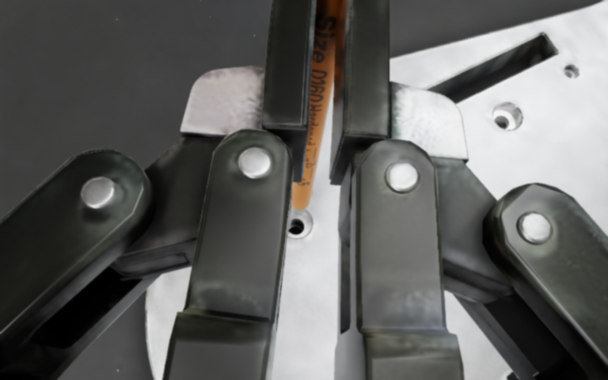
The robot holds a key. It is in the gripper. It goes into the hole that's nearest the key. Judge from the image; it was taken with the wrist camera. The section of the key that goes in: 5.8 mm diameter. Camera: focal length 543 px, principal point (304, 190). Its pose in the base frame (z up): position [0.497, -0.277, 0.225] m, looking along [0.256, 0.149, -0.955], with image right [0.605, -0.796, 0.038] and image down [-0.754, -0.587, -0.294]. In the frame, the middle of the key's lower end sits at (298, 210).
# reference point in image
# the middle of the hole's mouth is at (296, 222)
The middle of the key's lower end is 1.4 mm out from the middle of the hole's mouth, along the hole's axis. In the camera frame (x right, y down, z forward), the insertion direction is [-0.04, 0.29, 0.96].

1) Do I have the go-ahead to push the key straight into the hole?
No. Tilt the key's tail end 5.1° toward the bottom of the picture, pivoting on its lower end. Move the key 4.5 mm toward the bottom of the picture. Then push it straight in.
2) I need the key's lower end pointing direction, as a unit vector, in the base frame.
[-0.08, -0.04, -1.00]
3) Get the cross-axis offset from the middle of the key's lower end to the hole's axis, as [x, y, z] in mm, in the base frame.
[-4.0, -2.2, 0.0]
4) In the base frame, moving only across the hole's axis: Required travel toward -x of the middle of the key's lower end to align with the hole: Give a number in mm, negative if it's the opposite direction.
4.0
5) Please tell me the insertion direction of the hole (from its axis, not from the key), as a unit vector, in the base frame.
[0.00, 0.00, -1.00]
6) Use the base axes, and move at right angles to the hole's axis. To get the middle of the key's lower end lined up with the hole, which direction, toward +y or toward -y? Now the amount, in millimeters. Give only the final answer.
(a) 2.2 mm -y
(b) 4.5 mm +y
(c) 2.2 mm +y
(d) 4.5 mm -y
a
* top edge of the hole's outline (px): (296, 207)
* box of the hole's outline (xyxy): [281, 208, 311, 238]
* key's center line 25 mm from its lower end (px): (301, 185)
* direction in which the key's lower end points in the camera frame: [-0.06, 0.38, 0.92]
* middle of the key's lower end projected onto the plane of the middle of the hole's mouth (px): (298, 211)
